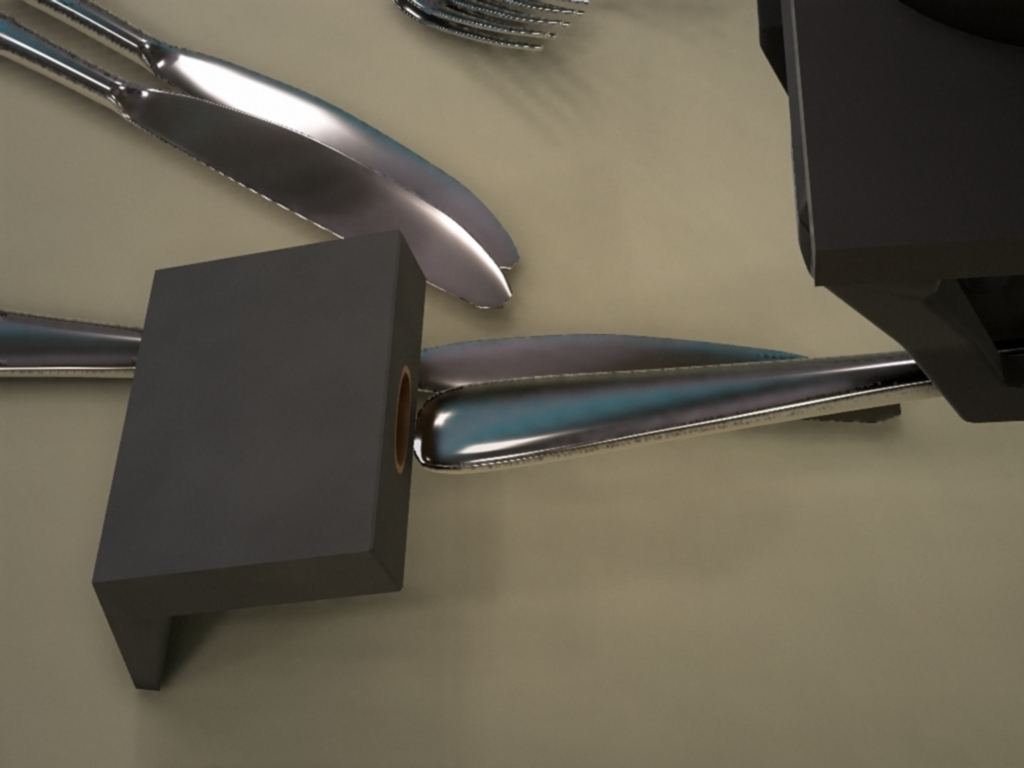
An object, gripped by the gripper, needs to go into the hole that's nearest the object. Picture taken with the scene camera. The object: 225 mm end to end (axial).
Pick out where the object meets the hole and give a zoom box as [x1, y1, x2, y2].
[370, 260, 750, 640]
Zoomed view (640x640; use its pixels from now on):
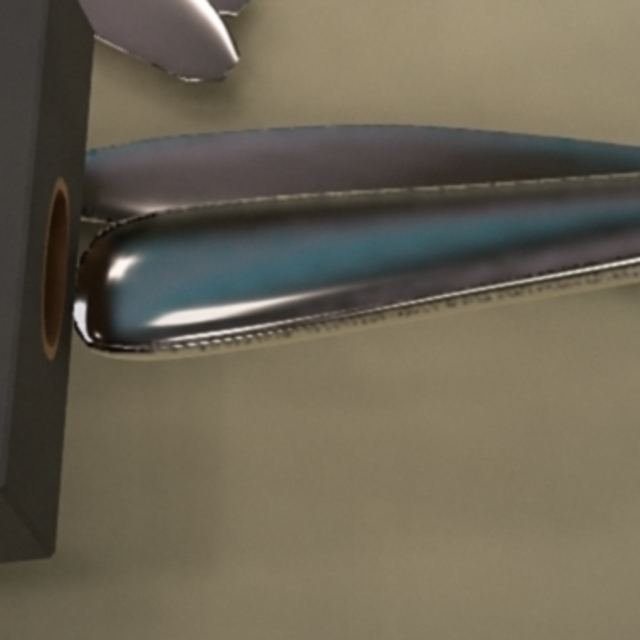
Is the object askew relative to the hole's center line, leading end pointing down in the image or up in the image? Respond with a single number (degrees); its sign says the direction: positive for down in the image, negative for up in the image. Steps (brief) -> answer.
Leading end at (77, 292)
50 mm back along its center line: (546, 237)
If it were straight, that would be at (545, 230)
The difference has a component of 7.1 px down in the image
At about 9.89 px/mm, that's 7.1 / 9.89 = 0.7 mm
Its back end leans asin(0.7 / 50) = 1° that way, so its leading end points up in the image
So: -1
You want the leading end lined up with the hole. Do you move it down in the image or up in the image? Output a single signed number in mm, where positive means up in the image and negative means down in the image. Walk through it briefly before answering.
Leading end at (77, 292), hole at (55, 266)
Gap along the axis ≈ 0.9 mm
Pushed straight in, it lands at (69, 293)
Its miss has a component of 28.8 px down in the image
Scale that way ≈ 9.5 px/mm
Offset = 28.8 / 9.5 = 3.0 mm
So: 3.0
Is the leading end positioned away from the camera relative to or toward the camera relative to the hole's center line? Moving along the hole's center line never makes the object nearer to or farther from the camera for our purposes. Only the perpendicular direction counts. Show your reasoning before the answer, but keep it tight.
Leading end at (77, 292), hole at (55, 266)
Gap along the axis ≈ 0.9 mm
Pushed straight in, it lands at (69, 293)
Its miss has a component of 10.0 px away from the camera
Scale that way ≈ 2.98 px/mm
Offset = 10.0 / 2.98 = 3.4 mm
So: away
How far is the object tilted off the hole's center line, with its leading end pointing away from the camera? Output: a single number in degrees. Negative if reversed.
0
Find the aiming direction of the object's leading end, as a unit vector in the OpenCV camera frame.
[-0.96, 0.12, 0.25]
